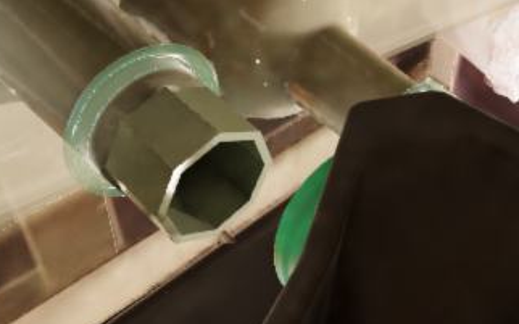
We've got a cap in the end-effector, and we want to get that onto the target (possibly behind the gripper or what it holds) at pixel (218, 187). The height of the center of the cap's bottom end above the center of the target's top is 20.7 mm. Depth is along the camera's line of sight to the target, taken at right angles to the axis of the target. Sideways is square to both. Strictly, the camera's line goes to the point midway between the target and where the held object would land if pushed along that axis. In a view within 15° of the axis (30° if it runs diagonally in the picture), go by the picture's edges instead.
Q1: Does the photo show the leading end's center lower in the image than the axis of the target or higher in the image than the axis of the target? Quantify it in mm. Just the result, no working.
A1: higher, 9.0 mm
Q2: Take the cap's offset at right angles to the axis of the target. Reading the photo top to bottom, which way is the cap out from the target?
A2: Toward the top
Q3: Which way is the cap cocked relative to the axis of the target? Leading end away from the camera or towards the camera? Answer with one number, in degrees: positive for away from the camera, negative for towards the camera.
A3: 17
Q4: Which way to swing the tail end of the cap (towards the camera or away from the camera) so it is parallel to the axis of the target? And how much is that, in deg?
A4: away, 17°
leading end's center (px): [358, 224]
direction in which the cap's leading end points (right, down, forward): [-0.58, -0.48, 0.66]
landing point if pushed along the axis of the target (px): [258, 140]
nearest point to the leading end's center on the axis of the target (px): [314, 275]
